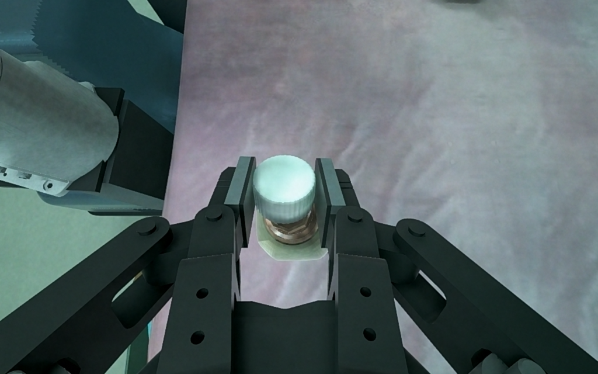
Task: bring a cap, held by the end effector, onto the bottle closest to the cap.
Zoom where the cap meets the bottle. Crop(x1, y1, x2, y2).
crop(230, 160, 340, 270)
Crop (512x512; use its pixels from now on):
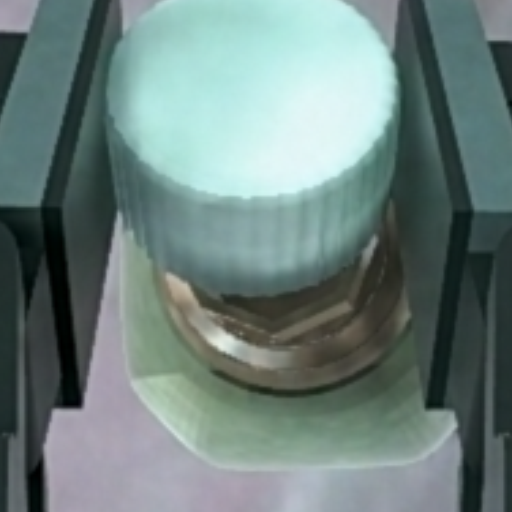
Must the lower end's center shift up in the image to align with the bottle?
no
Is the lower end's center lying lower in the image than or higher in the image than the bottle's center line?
higher
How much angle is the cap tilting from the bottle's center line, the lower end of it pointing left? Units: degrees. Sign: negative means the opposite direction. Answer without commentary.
5.5
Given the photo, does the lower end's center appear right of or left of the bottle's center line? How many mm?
left, 0.1 mm
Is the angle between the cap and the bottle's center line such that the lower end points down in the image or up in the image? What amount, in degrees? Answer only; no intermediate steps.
down, 24.9°
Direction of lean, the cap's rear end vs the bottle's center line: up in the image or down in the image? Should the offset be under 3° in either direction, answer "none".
up
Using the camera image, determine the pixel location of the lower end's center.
(254, 177)
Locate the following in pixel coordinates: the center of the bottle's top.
(270, 229)
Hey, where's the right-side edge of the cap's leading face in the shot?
(392, 183)
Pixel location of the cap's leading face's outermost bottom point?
(251, 298)
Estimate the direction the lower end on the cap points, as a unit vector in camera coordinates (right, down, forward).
[-0.03, 0.62, 0.79]
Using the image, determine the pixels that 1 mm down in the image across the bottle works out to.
8.6
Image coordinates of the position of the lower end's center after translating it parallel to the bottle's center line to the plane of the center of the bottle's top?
(270, 200)
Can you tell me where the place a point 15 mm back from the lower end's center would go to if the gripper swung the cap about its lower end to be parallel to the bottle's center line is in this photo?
(233, 147)
